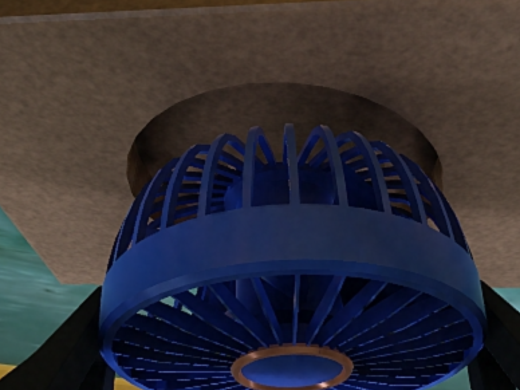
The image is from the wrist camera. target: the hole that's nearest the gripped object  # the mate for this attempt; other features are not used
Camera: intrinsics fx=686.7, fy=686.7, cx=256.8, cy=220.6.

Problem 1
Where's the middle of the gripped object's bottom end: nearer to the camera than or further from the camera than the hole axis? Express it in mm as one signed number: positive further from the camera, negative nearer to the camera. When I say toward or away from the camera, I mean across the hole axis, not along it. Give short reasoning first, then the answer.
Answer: Leading end at (284,194), hole at (282,191)
Gap along the axis ≈ 4.4 mm
Pushed straight in, it lands at (285,181)
Its miss has a component of 10.8 px nearer to the camera
Scale that way ≈ 2.16 px/mm
Offset = 10.8 / 2.16 = 5.0 mm
Answer: -5.0
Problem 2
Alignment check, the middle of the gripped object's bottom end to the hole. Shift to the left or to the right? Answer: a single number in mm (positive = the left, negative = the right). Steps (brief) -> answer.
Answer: Leading end at (284,194), hole at (282,191)
Gap along the axis ≈ 4.4 mm
Pushed straight in, it lands at (285,181)
Its miss has a component of 2.1 px to the right
Scale that way ≈ 3.78 px/mm
Offset = 2.1 / 3.78 = 0.6 mm
Answer: 0.6
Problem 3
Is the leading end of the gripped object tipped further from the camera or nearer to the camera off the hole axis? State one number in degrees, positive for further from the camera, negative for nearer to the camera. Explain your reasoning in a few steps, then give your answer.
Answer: If it were straight, the gripped object would be seen about 56° from end-on
It's seen about 55° from end-on
Its tail end leans 56 - 55 = 1° nearer to the camera, so its leading end points further from the camera
Answer: 1
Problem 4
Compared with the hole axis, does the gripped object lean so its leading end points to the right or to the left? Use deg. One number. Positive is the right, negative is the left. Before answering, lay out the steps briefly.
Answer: Leading end at (284,194)
30 mm back along its center line: (289,300)
If it were straight, that would be at (278,300)
The difference has a component of 10.2 px to the right
At about 4.26 px/mm, that's 10.2 / 4.26 = 2.4 mm
Its tail end leans asin(2.4 / 30) = 5° that way, so its leading end points to the left
Answer: -5
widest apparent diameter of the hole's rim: 317 px
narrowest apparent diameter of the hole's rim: 182 px
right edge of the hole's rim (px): (440,200)
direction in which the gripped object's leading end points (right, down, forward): [-0.01, -0.84, 0.54]
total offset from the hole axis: 5.0 mm
